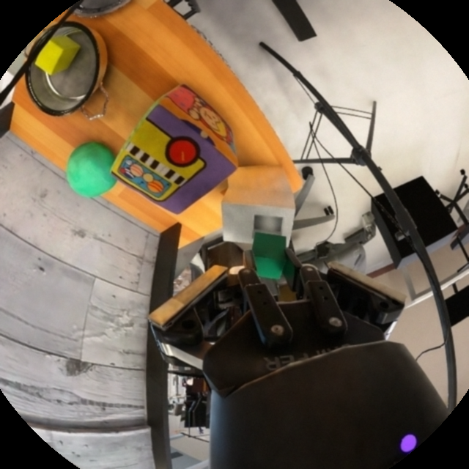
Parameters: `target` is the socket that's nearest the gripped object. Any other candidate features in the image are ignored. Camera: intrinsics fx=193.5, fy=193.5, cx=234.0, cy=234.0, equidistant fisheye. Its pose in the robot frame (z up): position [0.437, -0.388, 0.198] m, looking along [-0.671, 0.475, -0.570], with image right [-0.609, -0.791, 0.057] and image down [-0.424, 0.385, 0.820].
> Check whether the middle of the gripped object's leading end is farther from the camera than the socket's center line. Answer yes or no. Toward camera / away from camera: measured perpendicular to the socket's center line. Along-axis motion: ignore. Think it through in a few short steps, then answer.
Leading end at (268, 244), socket at (267, 228)
Gap along the axis ≈ 13.9 mm
Pushed straight in, it lands at (269, 235)
Its miss has a component of 6.9 px farther from the camera
Scale that way ≈ 0.79 px/mm
Offset = 6.9 / 0.79 = 8.7 mm
=> yes
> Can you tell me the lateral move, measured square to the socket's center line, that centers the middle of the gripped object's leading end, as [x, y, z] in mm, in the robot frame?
[8.0, -3.0, -3.1]
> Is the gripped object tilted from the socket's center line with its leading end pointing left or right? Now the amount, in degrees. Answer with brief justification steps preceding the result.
Leading end at (268, 244)
20 mm back along its center line: (267, 260)
If it were straight, that would be at (267, 258)
The difference has a component of 0.4 px left
At about 1.1 px/mm, that's 0.4 / 1.1 = 0.4 mm
Its rear end leans asin(0.4 / 20) = 1° that way, so its leading end points right
=> 1° right
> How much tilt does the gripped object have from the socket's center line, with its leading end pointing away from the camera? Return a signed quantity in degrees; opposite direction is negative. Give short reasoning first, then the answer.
If it were straight, the gripped object would be seen about 41° from end-on
It's seen about 47° from end-on
Its rear end leans 47 - 41 = 6° farther from the camera, so its leading end points closer to the camera
=> -6
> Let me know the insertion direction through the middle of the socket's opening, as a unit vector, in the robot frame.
[-0.37, -0.01, -0.93]
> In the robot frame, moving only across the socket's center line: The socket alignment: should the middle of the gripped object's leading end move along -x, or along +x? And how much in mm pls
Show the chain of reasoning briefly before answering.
Move right ≈ -2.3 mm, along [-0.51, -0.83, 0.22]
Move farther from the camera ≈ -8.8 mm, along [-0.77, 0.56, 0.30]
x: -2.3 × -0.51 + -8.8 × -0.77 = 7.9 mm
=> 7.9 mm +x
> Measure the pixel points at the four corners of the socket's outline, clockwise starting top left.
(252, 214), (284, 217), (280, 241), (251, 238)
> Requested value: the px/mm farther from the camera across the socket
0.8
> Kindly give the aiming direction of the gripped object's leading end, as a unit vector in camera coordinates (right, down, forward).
[0.19, -0.69, 0.69]
